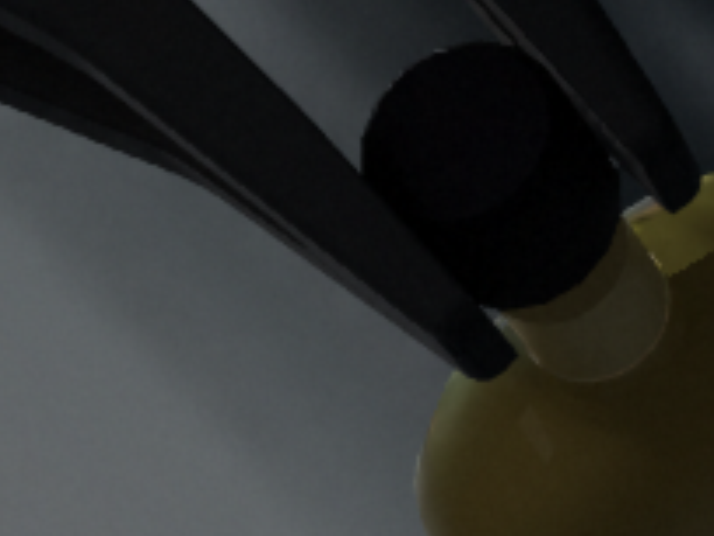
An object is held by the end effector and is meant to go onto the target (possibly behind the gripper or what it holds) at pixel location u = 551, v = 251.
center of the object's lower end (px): (522, 215)
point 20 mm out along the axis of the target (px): (470, 141)
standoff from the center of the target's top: 6.9 mm
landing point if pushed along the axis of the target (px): (549, 251)
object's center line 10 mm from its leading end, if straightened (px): (481, 160)
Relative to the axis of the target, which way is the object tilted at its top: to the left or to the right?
left
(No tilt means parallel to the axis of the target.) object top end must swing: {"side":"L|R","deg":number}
{"side":"R","deg":2}
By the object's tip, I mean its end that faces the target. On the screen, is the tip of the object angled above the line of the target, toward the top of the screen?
No
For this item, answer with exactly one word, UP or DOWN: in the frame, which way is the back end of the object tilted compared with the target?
UP
